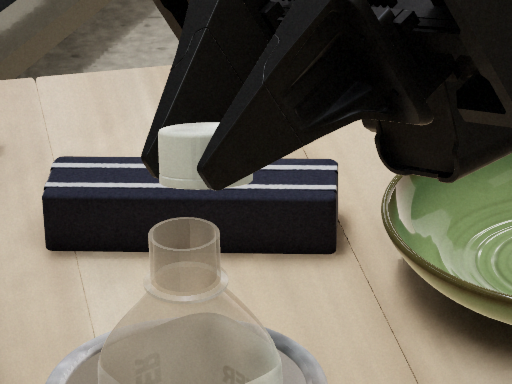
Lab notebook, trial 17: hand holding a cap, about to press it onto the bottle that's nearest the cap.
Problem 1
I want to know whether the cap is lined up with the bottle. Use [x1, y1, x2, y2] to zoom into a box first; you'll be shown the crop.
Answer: [120, 100, 320, 300]
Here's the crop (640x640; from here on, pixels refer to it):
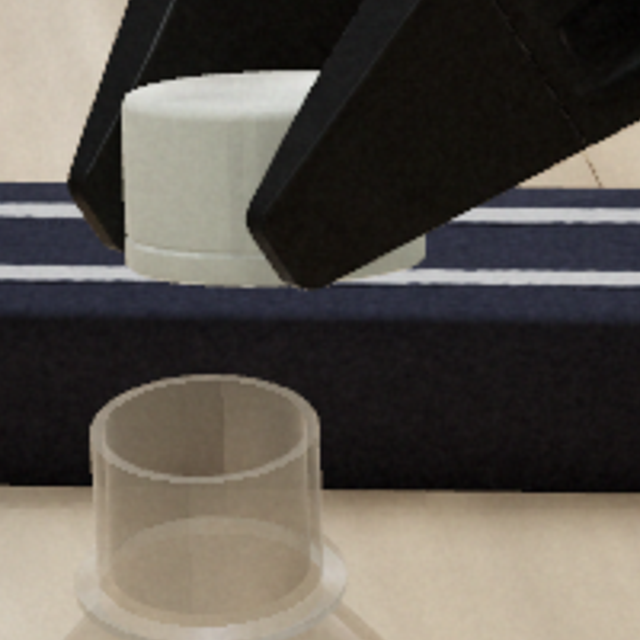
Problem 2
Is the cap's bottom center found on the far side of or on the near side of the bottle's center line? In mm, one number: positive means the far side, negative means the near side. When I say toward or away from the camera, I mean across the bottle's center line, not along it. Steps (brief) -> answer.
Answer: Bottom at (275, 262), bottle at (204, 427)
Gap along the axis ≈ 16.0 mm
Pushed straight on, it lands at (280, 393)
Its miss has a component of 31.1 px to the far side
Scale that way ≈ 4.29 px/mm
Offset = 31.1 / 4.29 = 7.2 mm
Final answer: 7.2
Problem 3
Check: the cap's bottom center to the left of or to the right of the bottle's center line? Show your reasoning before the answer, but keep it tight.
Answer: Bottom at (275, 262), bottle at (204, 427)
Gap along the axis ≈ 16.0 mm
Pushed straight on, it lands at (280, 393)
Its miss has a component of 76.8 px right
Scale that way ≈ 9.18 px/mm
Offset = 76.8 / 9.18 = 8.4 mm
Final answer: right
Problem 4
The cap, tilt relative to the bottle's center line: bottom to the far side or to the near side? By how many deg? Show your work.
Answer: If it were straight, the cap would be seen about 63° from end-on
It's seen about 81° from end-on
Its back end leans 81 - 63 = 18° to the far side, so its bottom points to the near side
Final answer: near side, 18°
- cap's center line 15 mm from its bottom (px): (271, 125)
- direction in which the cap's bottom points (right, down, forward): [0.03, 0.99, 0.16]
